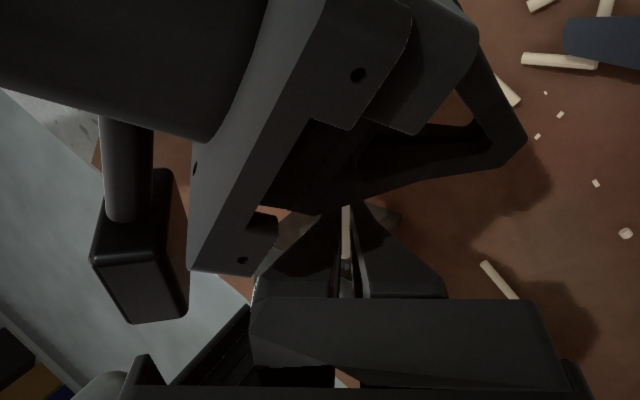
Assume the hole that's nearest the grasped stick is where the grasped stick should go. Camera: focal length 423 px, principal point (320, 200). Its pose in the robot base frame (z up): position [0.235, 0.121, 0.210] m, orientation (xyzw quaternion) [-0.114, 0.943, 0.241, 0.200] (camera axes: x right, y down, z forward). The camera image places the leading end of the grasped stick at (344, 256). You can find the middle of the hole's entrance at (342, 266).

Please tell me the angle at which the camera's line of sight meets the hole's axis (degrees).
52 degrees

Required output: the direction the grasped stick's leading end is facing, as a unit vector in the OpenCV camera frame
[0.02, 0.85, 0.53]

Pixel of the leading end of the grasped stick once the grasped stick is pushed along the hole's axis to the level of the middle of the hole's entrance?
(343, 260)

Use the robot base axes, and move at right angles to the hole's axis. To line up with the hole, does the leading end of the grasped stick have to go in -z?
No

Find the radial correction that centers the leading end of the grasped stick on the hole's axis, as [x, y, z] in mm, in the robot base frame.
[-1.1, 0.0, 4.0]

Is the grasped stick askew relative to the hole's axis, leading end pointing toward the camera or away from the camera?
Away

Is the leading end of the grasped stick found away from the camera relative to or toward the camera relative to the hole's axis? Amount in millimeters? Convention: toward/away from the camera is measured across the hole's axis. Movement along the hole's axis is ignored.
Away, 4.1 mm

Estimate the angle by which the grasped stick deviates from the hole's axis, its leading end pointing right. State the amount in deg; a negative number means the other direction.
8

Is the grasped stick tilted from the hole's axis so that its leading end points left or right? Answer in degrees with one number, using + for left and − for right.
-8

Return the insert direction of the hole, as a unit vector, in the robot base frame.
[0.00, 1.00, 0.00]
